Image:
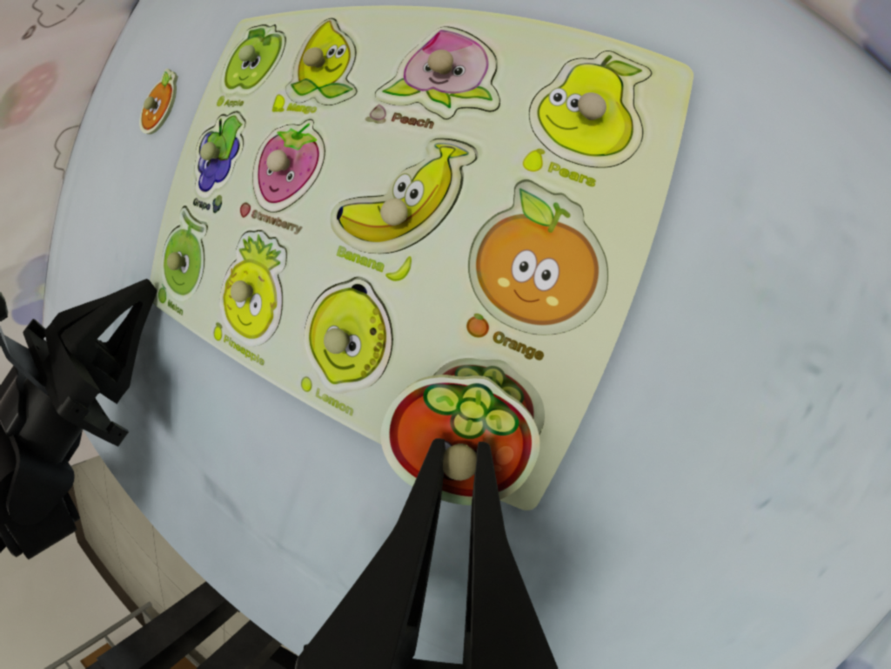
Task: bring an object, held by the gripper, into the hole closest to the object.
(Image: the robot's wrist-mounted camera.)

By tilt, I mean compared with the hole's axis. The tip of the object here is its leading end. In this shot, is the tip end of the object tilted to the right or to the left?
It's tilted to the left.
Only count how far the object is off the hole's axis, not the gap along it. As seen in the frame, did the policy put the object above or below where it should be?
Above
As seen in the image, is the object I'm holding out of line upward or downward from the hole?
upward
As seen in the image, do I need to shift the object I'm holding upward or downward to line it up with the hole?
downward
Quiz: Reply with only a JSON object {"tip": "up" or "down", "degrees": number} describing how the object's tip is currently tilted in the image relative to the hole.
{"tip": "up", "degrees": 2}
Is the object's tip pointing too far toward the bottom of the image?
No
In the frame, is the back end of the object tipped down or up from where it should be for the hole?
down
